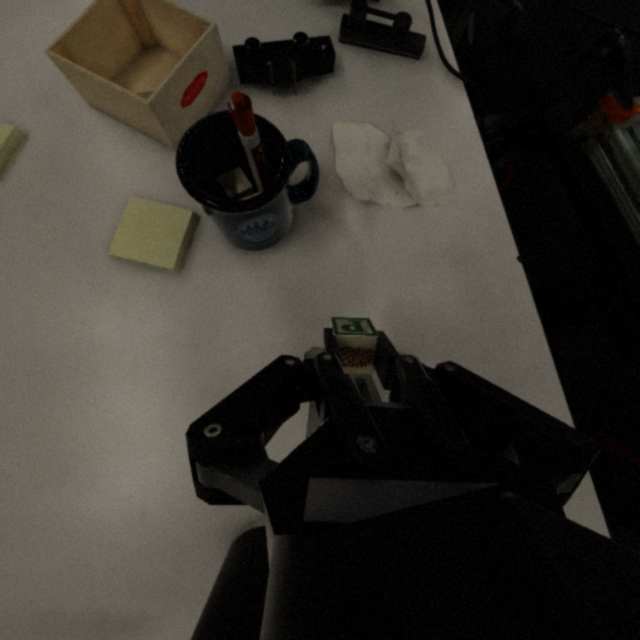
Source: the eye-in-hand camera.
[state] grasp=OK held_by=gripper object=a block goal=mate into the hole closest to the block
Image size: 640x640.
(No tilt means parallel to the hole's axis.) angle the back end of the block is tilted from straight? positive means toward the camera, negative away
+6°

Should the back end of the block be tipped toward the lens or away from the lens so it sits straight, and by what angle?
Away from the lens, 6°

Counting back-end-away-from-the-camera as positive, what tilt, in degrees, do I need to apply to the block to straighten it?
6 degrees
